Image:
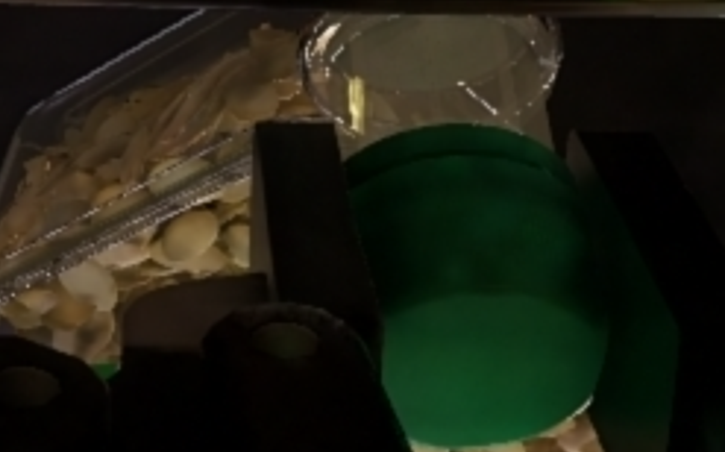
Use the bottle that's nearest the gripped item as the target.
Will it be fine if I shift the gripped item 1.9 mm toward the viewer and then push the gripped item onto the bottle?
Not yet. That move goes the wrong way. Swing the gripped item's tail end 3 degrees away from the viewer, pivoting on its leading end. Move the gripped item 1.9 mm away from the viewer. Then push it straight on.
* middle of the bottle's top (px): (446, 187)
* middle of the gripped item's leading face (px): (444, 213)
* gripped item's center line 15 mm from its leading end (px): (465, 344)
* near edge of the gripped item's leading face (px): (432, 123)
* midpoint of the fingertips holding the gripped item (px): (442, 220)
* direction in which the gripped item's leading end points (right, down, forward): [0.02, -0.67, 0.74]
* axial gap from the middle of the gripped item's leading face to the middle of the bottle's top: 4.5 mm
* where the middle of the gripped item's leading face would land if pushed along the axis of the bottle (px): (439, 175)
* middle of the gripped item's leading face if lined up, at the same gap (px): (450, 224)
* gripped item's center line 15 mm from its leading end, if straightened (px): (462, 350)
